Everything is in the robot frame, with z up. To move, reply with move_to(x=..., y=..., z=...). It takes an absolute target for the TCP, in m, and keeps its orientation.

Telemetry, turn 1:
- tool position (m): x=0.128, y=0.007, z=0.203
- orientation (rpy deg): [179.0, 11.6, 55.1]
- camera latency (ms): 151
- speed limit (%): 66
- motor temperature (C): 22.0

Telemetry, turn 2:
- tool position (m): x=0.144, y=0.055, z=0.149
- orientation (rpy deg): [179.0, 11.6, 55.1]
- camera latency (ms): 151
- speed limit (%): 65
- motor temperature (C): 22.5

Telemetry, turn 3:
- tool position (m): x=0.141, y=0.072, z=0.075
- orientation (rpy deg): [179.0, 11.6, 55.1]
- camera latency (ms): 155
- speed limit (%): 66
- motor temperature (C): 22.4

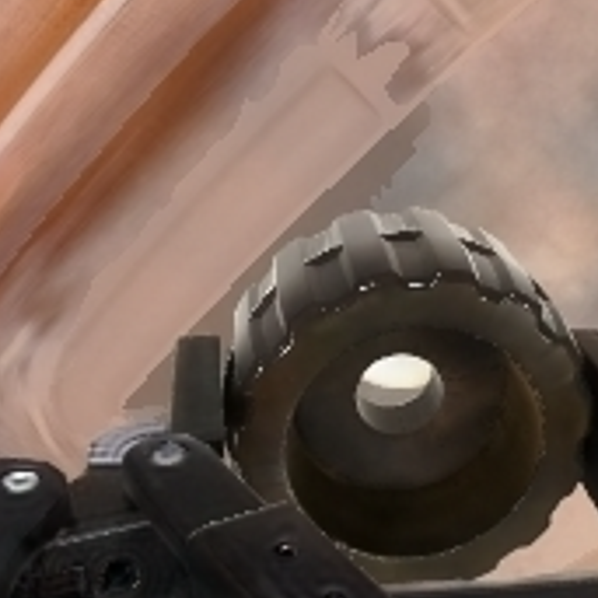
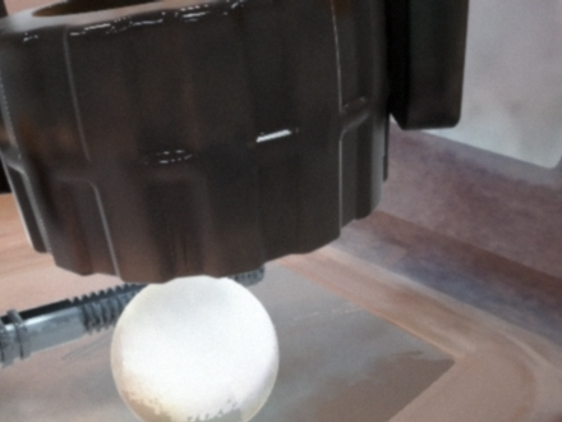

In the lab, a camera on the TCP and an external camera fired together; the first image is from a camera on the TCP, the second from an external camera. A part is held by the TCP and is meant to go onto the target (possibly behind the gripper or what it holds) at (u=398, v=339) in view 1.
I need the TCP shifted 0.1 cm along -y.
move_to(x=0.141, y=0.071, z=0.075)
